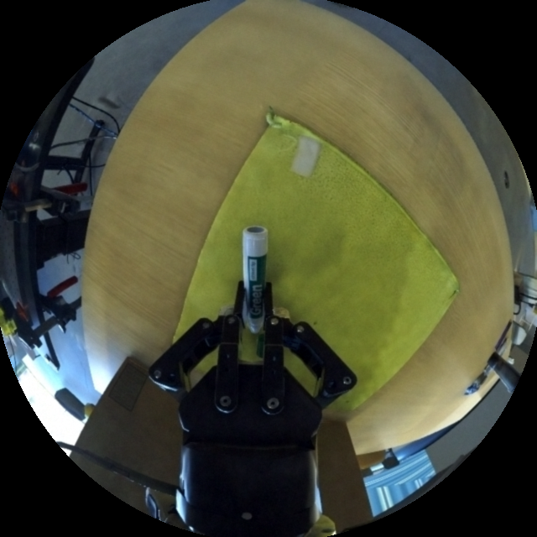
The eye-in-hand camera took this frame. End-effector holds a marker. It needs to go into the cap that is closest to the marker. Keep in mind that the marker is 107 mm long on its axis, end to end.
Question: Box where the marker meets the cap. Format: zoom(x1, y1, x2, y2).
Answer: zoom(210, 260, 310, 360)
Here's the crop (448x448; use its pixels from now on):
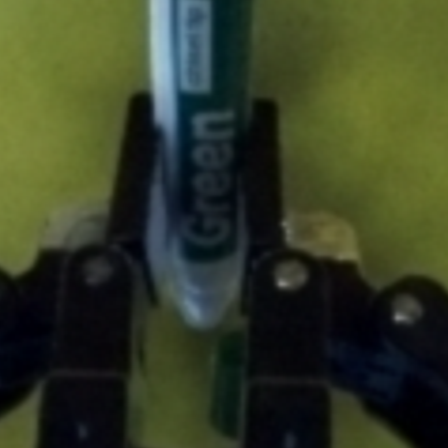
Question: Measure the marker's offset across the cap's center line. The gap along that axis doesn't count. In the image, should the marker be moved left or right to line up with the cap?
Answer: Right
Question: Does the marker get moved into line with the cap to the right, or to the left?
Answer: right
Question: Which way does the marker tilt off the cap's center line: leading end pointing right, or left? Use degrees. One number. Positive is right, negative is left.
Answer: 0
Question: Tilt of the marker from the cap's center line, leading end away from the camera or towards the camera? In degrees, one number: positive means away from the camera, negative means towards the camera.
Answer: +13
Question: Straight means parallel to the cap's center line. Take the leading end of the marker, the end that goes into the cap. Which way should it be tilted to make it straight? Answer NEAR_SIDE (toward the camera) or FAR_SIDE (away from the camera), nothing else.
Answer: NEAR_SIDE
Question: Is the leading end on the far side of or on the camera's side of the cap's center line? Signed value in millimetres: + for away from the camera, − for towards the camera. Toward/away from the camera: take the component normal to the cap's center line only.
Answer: -2.2
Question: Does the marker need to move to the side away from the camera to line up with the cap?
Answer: Yes
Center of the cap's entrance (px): [246, 349]
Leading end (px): [202, 315]
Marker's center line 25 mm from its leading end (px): [202, 240]
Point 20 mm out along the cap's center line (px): [248, 282]
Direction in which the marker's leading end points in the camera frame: [-0.04, 0.85, 0.53]
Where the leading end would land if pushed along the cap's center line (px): [203, 354]
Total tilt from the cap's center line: 13°
